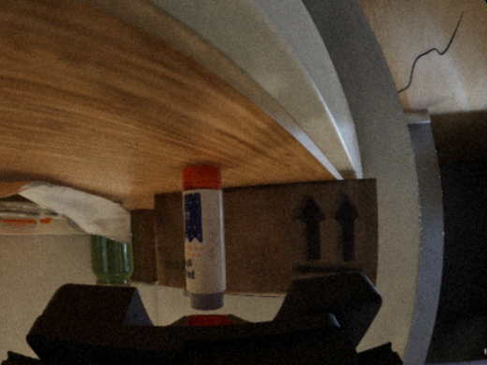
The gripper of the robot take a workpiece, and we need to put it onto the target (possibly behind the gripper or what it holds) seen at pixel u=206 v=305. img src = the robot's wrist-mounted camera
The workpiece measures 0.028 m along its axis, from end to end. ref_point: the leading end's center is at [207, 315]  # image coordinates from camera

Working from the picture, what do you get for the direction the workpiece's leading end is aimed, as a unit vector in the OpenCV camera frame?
[0.00, -0.92, 0.39]
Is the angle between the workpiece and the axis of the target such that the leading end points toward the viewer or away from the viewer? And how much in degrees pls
19° away
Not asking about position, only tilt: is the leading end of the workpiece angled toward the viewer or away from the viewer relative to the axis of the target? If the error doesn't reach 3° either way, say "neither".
away
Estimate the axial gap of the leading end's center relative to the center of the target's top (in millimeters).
7.3
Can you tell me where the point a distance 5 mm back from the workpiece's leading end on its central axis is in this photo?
[207, 322]
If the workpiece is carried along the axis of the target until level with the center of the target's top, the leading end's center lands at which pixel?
[207, 305]
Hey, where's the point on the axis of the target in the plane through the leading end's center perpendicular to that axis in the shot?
[206, 315]
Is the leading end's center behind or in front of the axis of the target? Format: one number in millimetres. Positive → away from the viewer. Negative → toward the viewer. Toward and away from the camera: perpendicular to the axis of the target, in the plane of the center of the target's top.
+0.1
